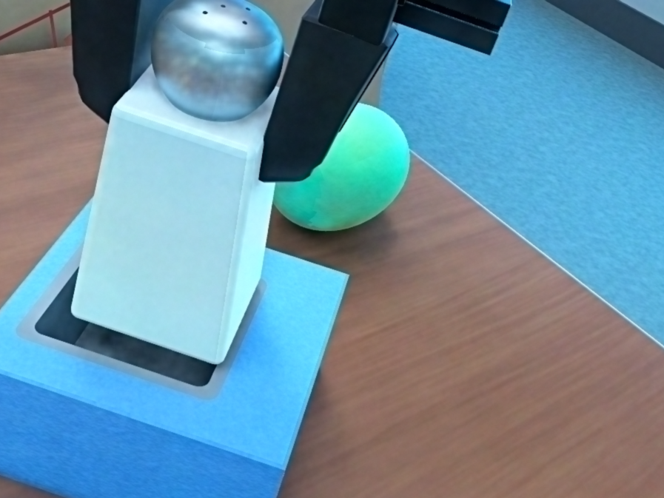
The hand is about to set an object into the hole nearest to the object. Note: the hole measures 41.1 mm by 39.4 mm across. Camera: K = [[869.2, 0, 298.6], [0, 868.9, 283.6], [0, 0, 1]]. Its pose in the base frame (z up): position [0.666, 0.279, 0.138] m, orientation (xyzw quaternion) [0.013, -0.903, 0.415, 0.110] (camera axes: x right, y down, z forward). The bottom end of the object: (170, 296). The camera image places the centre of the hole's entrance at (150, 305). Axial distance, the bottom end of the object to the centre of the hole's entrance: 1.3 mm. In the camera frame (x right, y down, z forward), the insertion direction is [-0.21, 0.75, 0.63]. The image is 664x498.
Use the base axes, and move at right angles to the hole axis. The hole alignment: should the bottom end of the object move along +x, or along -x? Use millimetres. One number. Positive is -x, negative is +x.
-4.4
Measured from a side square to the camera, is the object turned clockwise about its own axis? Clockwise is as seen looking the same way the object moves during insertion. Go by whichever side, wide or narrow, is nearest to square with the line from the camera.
yes
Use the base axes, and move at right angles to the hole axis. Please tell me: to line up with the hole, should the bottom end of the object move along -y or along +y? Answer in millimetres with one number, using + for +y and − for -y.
2.7
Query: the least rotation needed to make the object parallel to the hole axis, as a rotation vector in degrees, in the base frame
[1, 1, 0]
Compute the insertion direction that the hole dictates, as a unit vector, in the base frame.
[0.00, 0.00, -1.00]
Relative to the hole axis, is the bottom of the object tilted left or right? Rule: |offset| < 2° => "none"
none
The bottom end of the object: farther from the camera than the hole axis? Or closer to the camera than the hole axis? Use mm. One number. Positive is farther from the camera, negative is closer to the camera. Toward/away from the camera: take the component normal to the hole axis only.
2.9
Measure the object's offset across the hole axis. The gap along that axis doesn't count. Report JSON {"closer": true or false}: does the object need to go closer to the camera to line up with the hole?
{"closer": true}
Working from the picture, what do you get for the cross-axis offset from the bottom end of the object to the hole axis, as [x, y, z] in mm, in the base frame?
[4.4, 2.7, 0.0]
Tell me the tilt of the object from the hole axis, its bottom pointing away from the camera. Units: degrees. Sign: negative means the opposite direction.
1
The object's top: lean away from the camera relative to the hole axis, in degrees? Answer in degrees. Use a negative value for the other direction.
-1
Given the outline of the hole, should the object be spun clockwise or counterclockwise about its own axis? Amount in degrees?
clockwise, 1°
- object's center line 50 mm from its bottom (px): (201, 117)
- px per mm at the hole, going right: 4.3
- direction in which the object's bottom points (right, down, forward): [-0.22, 0.73, 0.64]
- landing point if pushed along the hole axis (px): (169, 300)
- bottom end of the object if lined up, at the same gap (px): (150, 301)
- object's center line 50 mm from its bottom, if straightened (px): (198, 115)
